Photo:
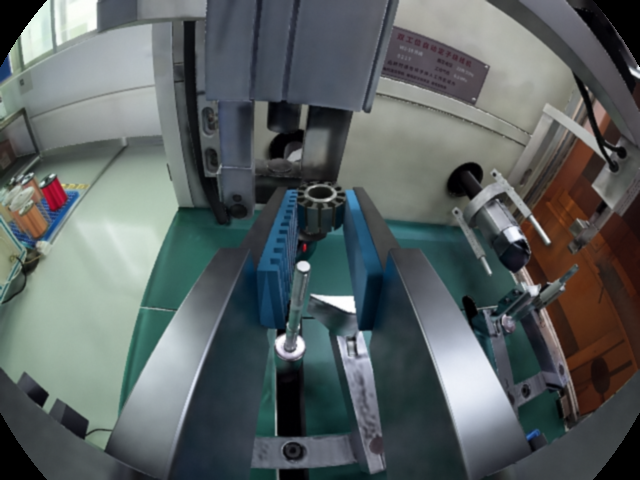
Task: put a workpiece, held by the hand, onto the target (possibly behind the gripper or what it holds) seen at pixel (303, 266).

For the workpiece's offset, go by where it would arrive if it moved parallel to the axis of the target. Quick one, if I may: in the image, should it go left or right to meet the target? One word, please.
left
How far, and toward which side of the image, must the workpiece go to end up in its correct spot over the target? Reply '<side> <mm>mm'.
left 3mm
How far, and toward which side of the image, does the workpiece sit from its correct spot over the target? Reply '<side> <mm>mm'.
right 3mm
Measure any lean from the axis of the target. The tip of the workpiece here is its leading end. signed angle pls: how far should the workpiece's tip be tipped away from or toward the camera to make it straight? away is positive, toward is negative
+4.0°
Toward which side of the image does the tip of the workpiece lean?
Right
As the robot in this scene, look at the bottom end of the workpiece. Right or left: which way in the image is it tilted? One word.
right
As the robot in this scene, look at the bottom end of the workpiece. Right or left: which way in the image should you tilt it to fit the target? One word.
left
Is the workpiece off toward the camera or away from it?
toward
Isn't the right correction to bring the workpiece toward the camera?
No
